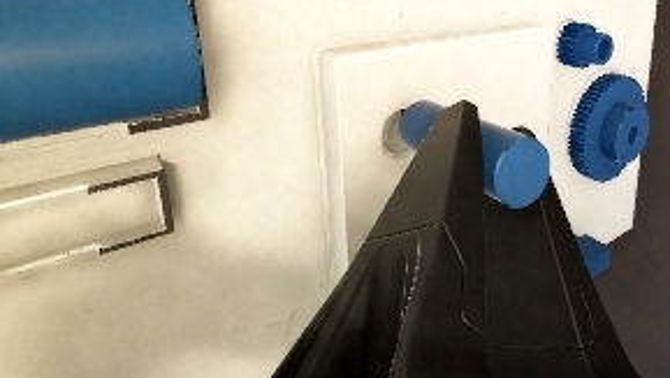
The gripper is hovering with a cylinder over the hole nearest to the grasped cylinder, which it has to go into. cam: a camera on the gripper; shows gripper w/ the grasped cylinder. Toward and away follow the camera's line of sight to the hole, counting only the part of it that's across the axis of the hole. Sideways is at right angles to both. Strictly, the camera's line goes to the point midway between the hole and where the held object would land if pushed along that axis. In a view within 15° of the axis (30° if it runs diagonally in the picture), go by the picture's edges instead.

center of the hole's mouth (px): x=402, y=131
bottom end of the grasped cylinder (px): x=422, y=125
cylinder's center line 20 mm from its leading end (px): x=455, y=141
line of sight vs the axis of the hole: 38°
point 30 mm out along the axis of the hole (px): x=455, y=159
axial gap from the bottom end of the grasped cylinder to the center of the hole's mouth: 21.4 mm
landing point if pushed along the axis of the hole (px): x=386, y=108
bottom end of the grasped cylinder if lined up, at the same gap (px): x=438, y=150
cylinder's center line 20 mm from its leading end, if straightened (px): x=463, y=145

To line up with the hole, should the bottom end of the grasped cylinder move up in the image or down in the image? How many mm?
4.8 mm down

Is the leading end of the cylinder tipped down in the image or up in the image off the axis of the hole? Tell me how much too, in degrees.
0°

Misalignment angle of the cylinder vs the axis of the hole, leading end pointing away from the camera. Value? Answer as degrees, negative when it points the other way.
9

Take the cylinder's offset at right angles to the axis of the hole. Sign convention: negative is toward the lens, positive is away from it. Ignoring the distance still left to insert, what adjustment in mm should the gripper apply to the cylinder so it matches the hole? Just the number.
11.2

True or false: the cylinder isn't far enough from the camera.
True
